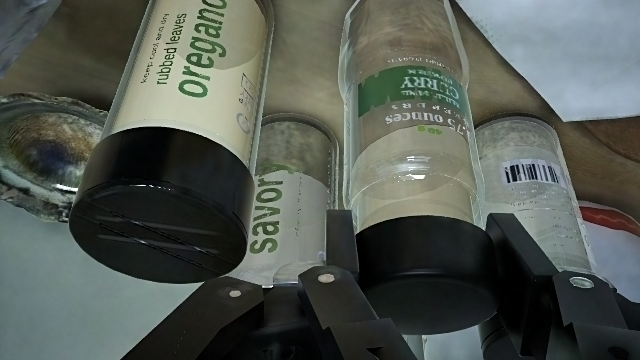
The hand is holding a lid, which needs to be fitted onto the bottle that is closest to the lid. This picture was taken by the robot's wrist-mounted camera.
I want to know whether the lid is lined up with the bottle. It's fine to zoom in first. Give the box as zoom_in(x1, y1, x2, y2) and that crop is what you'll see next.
zoom_in(280, 80, 560, 360)
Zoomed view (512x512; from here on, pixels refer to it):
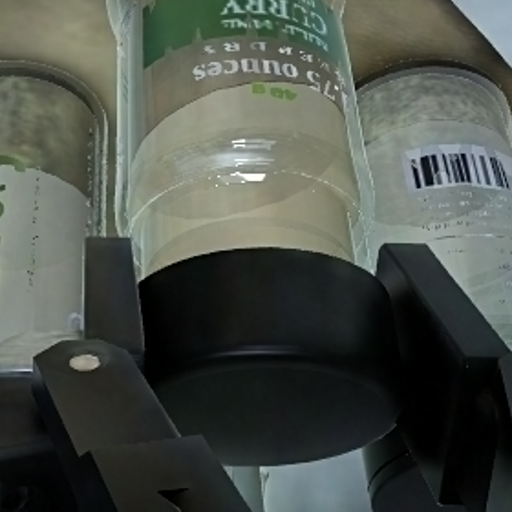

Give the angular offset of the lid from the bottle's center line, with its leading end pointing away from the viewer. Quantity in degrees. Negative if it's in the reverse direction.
-5

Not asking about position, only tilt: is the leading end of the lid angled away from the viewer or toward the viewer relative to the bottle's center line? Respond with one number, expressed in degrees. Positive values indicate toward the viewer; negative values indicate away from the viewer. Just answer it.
+5

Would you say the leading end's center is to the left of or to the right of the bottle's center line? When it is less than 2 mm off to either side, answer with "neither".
neither
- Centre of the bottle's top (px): (249, 291)
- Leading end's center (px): (252, 315)
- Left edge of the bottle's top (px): (128, 299)
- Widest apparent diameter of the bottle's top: 245 px
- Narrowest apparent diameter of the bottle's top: 135 px
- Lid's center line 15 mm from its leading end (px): (259, 408)
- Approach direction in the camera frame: [0.03, -0.77, 0.64]
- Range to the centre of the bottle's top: 17.3 cm
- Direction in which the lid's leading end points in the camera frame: [0.03, -0.82, 0.57]
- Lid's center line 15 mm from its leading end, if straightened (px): (260, 404)
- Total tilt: 5 deg
